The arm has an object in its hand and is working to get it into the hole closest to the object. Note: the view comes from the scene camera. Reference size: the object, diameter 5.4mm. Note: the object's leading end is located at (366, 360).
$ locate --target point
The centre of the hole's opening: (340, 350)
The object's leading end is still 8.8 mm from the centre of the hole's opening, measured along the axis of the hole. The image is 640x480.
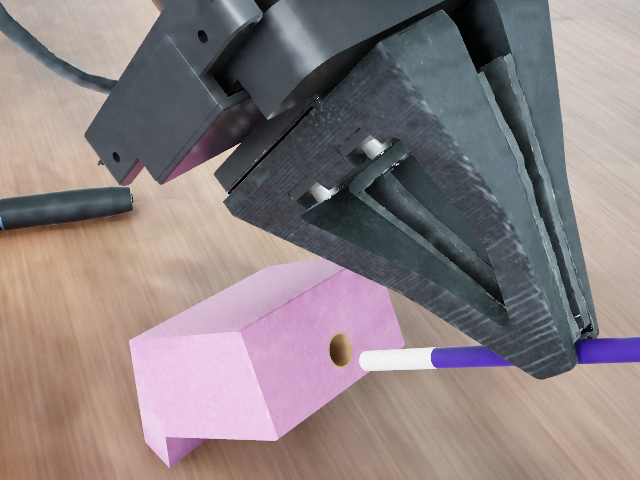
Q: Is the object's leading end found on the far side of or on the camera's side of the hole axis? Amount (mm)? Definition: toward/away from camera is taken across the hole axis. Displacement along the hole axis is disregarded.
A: far side, 0.6 mm
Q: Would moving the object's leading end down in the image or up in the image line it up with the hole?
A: up
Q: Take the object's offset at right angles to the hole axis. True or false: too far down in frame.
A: True
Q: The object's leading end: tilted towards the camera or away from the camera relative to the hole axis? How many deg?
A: away, 5 degrees
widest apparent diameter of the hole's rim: 33 px
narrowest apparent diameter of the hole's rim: 22 px
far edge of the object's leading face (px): (373, 360)
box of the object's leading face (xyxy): [359, 351, 373, 370]
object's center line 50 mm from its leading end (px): (514, 354)
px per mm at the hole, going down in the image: 3.6
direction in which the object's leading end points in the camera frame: [-0.65, 0.12, 0.75]
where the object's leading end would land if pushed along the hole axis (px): (342, 362)
